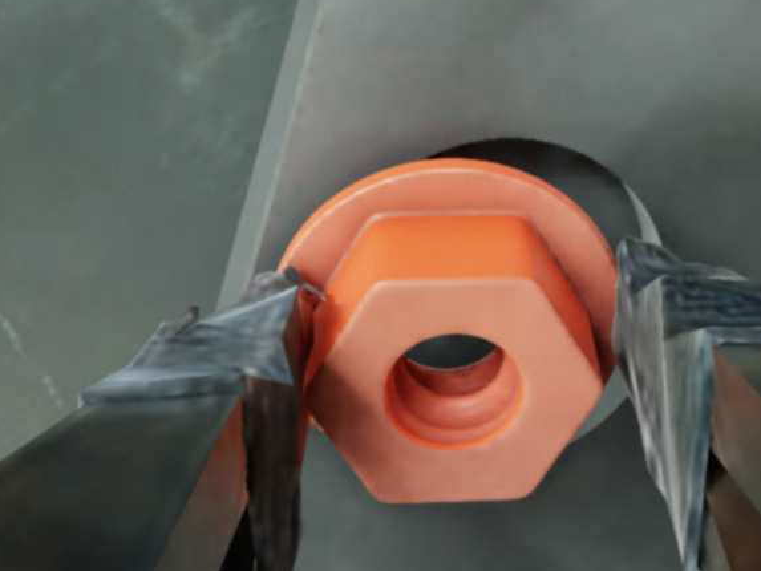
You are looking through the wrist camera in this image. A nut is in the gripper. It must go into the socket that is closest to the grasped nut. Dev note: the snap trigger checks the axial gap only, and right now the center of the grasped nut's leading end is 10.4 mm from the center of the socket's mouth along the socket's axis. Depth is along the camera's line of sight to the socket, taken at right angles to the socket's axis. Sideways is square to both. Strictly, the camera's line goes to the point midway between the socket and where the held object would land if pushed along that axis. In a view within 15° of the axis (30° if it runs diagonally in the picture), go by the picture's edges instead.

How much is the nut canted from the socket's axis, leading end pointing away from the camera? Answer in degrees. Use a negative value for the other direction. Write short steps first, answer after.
Leading end at [447, 312]
10 mm back along its center line: [452, 371]
If it were straight, that would be at [468, 357]
The difference has a component of 6.4 px further from the camera
At about 9.72 px/mm, that's 6.4 / 9.72 = 0.7 mm
Its tail end leans asin(0.7 / 10) = 4° that way, so its leading end points nearer to the camera
=> -4
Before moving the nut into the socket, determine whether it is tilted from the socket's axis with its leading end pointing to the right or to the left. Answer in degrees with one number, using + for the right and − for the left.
11
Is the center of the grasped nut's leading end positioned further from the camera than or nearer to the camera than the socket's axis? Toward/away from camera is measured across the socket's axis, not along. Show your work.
Leading end at [447, 312], socket at [497, 307]
Gap along the axis ≈ 10.4 mm
Pushed straight in, it lands at [428, 271]
Its miss has a component of 63.6 px nearer to the camera
Scale that way ≈ 8.63 px/mm
Offset = 63.6 / 8.63 = 7.4 mm
=> Nearer
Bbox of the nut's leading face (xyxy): [271, 155, 622, 455]
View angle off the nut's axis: 32 deg
